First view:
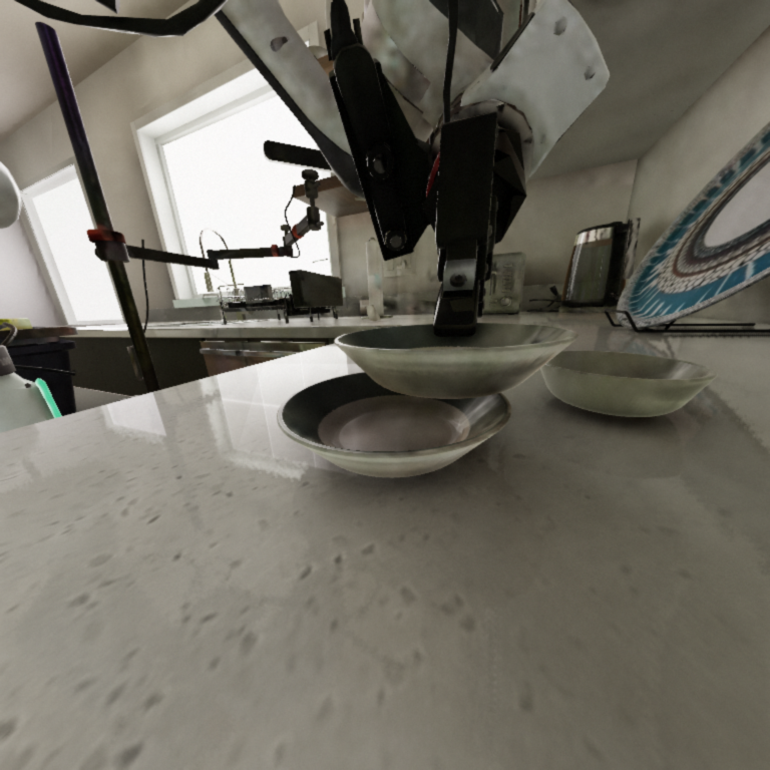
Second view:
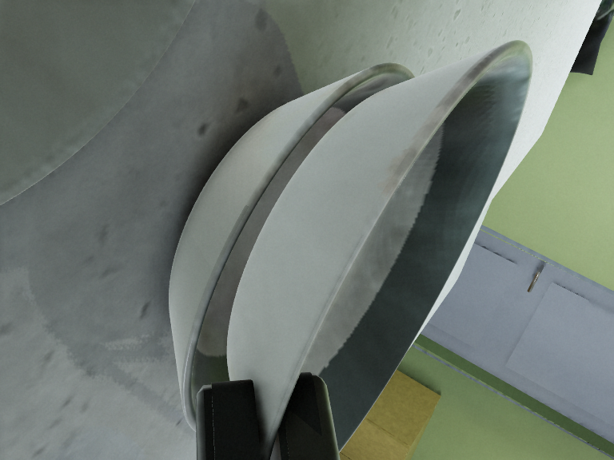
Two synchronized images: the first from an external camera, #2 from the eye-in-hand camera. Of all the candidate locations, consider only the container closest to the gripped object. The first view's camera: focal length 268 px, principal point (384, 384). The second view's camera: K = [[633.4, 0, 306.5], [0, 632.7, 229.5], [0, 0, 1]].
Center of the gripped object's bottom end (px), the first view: (444, 379)
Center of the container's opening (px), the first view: (392, 396)
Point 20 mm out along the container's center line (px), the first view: (391, 348)
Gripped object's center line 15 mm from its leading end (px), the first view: (444, 343)
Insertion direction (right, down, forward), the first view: [0.05, 0.96, 0.29]
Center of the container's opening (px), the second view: (320, 256)
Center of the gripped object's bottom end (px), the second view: (317, 236)
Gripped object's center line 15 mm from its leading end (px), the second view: (387, 274)
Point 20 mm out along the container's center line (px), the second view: (398, 299)
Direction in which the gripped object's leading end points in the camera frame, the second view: [-0.83, -0.45, 0.34]
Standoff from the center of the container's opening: 0.5 cm
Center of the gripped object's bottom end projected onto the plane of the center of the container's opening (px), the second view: (296, 224)
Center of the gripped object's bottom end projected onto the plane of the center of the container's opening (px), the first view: (444, 389)

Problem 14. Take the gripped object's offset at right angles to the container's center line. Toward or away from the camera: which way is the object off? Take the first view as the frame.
Away from the camera

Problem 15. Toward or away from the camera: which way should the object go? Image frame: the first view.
Toward the camera
